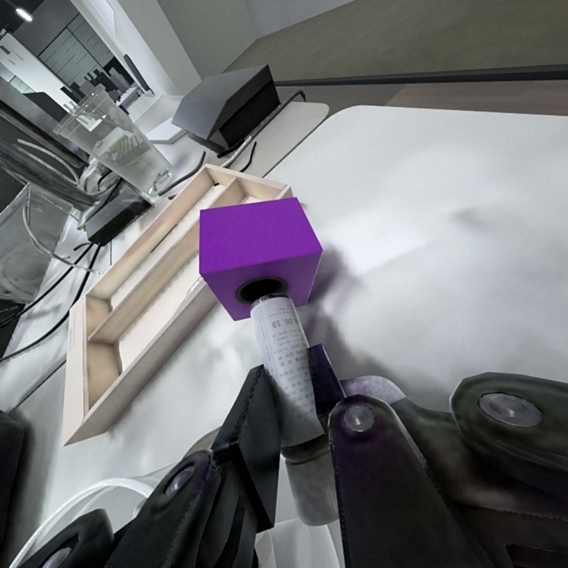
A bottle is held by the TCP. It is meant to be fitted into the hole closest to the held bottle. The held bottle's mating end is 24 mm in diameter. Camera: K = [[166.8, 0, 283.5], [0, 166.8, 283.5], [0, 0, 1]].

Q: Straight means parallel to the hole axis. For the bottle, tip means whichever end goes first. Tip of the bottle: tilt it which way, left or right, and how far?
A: 3° to the right
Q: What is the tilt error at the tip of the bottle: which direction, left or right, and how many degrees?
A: Left, 3°
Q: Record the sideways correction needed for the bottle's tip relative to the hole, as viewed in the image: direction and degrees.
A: Right, 3°
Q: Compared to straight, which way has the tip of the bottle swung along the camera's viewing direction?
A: Away from the camera
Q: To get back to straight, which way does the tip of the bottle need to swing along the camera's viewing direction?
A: Toward the camera
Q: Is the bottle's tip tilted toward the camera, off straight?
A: No.
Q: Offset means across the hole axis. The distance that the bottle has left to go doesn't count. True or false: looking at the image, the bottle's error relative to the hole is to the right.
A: True
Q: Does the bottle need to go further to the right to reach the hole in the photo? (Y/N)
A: N
